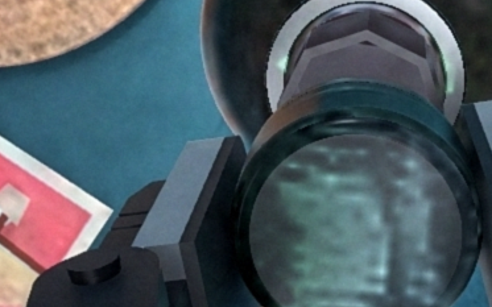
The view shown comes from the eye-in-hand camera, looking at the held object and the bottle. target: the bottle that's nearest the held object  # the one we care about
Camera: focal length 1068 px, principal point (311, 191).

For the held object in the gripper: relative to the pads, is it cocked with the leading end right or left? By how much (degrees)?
1° left

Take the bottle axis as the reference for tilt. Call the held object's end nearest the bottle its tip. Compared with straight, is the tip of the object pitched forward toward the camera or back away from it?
The tip is pitched back away from the camera.

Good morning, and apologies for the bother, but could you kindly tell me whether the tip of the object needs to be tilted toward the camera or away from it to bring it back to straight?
Toward

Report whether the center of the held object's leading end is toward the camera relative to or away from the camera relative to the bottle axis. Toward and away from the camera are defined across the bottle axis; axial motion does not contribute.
away

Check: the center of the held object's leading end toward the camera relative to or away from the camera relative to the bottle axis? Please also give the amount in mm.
4.6 mm away

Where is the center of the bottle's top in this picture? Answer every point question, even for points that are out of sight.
(359, 112)

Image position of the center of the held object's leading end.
(357, 187)

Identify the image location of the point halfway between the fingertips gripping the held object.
(360, 208)

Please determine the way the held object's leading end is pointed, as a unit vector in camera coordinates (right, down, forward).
[0.05, -0.30, 0.95]

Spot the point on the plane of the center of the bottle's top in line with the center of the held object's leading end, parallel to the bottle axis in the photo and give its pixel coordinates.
(362, 144)

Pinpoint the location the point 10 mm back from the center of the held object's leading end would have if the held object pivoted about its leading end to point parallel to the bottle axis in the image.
(354, 216)
